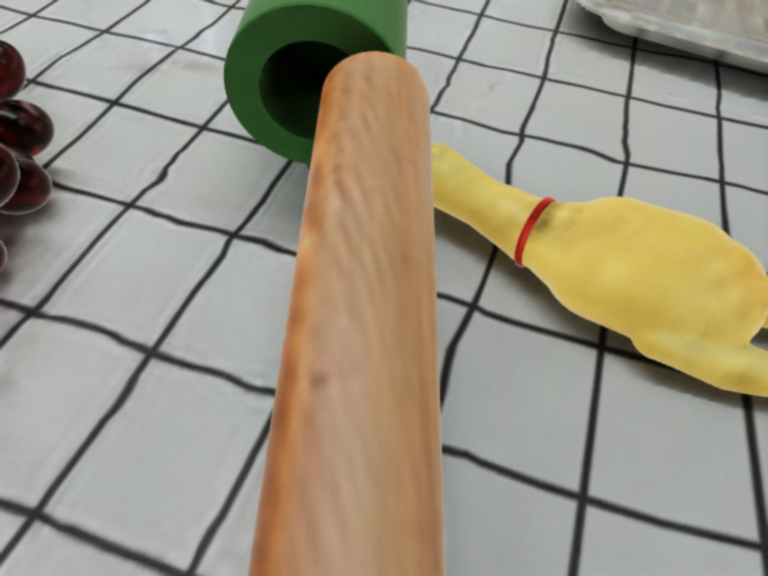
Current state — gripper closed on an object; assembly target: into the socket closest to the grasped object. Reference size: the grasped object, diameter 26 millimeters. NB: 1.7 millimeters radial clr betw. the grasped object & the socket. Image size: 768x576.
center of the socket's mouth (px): (314, 93)
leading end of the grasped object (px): (375, 99)
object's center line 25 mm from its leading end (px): (371, 165)
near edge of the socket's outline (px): (320, 41)
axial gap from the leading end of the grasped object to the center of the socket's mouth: 14.0 mm
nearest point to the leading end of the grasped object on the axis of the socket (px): (308, 123)
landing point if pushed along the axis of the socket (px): (378, 69)
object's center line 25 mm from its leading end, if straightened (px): (370, 162)
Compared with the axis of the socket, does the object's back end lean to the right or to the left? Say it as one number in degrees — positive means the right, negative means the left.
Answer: 1
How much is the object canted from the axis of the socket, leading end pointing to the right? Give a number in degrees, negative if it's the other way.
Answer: -1
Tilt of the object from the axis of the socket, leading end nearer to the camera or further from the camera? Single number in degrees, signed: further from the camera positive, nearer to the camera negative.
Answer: -2
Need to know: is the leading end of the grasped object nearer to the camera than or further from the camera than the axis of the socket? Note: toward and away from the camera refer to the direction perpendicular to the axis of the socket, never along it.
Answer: nearer
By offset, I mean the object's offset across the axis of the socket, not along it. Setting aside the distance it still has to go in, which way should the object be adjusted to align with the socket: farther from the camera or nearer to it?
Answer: Farther
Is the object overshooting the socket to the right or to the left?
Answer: right
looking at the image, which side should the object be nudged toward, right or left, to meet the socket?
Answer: left
